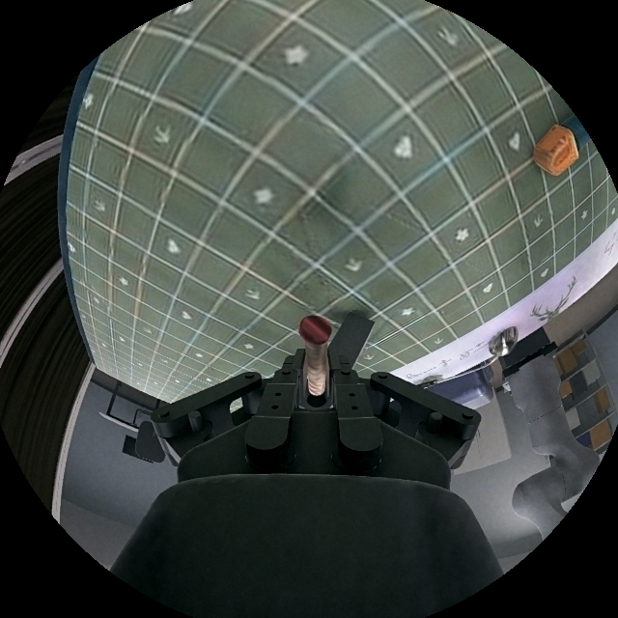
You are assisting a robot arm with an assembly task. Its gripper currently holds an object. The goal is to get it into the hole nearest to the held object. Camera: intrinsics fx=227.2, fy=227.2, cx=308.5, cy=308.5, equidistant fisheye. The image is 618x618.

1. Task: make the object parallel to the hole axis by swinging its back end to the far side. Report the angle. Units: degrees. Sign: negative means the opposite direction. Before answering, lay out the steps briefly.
Leading end at [316, 388]
50 mm back along its center line: [316, 357]
If it were straight, that would be at [318, 360]
The difference has a component of 3.0 px to the far side
At about 1.31 px/mm, that's 3.0 / 1.31 = 2.3 mm
Its back end leans asin(2.3 / 50) = 3° that way, so its leading end points to the near side
Answer: -3
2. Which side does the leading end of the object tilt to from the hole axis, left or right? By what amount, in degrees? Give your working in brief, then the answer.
Leading end at [316, 388]
50 mm back along its center line: [316, 357]
If it were straight, that would be at [318, 360]
The difference has a component of 1.6 px left
At about 1.51 px/mm, that's 1.6 / 1.51 = 1.1 mm
Its back end leans asin(1.1 / 50) = 1° that way, so its leading end points right
Answer: 1 degree right
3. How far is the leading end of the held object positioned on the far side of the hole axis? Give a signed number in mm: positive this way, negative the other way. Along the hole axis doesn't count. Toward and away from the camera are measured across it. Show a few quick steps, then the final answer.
Leading end at [316, 388], hole at [316, 397]
Gap along the axis ≈ 8.4 mm
Pushed straight in, it lands at [316, 391]
Its miss has a component of 5.6 px to the far side
Scale that way ≈ 1.05 px/mm
Offset = 5.6 / 1.05 = 5.3 mm
Answer: 5.3
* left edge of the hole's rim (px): [305, 397]
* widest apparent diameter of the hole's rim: 21 px
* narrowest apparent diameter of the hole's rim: 19 px
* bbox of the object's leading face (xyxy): [308, 381, 324, 395]
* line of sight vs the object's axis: 24 degrees
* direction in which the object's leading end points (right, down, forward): [0.03, 0.70, 0.71]
